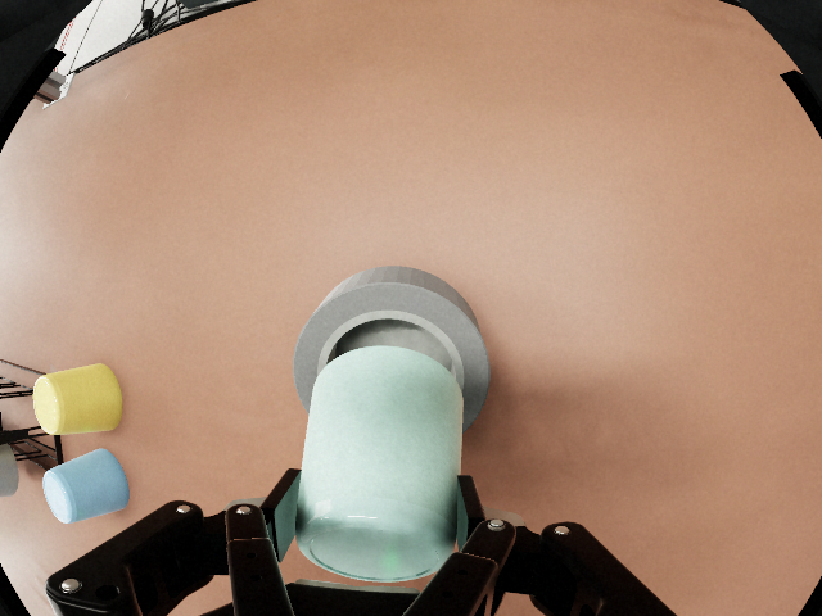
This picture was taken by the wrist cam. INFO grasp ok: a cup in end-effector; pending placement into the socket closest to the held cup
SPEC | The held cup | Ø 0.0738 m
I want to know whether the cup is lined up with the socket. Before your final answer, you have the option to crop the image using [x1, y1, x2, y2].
[150, 156, 610, 616]
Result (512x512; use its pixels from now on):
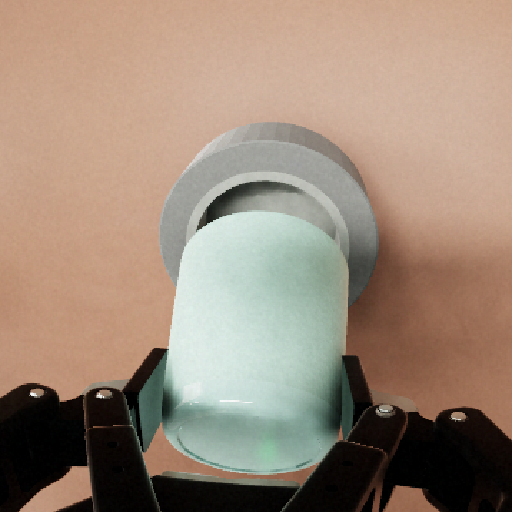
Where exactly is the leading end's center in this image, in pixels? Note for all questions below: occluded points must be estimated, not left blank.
(263, 278)
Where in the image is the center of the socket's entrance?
(266, 249)
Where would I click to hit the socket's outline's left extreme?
(195, 237)
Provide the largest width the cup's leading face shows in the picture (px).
167 px
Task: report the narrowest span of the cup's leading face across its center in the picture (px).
119 px
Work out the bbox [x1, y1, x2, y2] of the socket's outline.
[195, 180, 339, 309]
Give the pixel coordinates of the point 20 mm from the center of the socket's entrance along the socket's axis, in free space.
(263, 269)
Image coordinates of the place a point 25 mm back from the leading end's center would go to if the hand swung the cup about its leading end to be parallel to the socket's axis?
(258, 310)
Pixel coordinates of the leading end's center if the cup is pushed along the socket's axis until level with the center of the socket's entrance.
(269, 243)
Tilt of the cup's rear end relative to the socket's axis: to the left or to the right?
right
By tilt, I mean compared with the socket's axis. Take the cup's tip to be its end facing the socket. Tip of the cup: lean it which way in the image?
Right
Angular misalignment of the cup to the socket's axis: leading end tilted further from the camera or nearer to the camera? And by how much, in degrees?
nearer, 13 degrees
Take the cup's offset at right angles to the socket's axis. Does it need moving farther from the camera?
Yes.
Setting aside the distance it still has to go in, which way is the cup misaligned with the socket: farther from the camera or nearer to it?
Nearer
